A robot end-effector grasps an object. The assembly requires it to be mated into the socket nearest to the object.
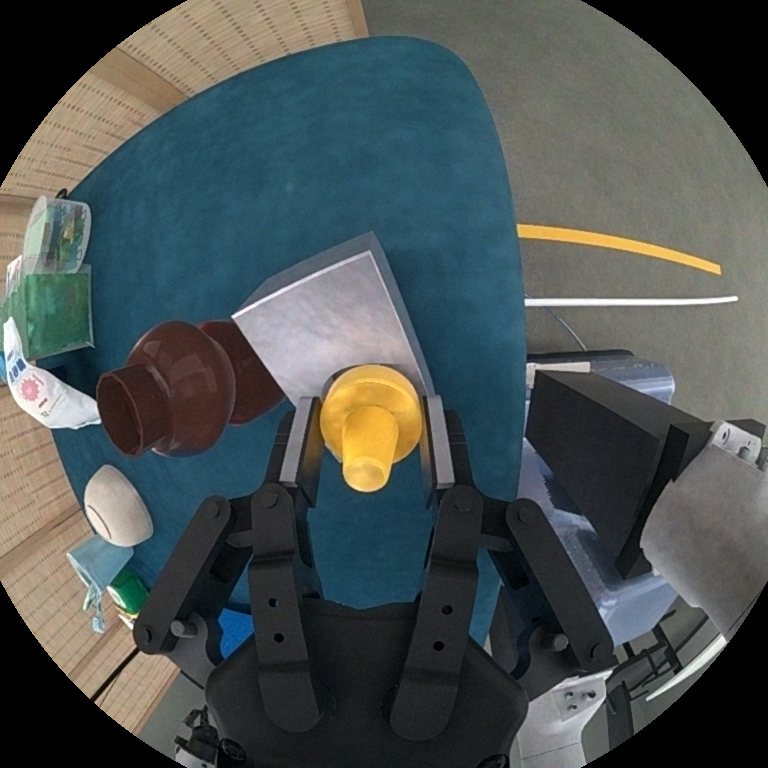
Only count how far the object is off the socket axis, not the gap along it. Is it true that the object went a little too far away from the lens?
No
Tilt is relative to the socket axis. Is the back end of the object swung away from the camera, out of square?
No
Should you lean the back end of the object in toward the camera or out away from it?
away
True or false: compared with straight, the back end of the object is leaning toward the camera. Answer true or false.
true
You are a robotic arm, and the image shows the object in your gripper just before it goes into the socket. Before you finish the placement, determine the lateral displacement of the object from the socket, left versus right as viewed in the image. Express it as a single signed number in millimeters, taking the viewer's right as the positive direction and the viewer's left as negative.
+4 mm
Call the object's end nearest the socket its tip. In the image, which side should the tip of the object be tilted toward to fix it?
Left
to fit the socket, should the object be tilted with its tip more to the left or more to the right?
left
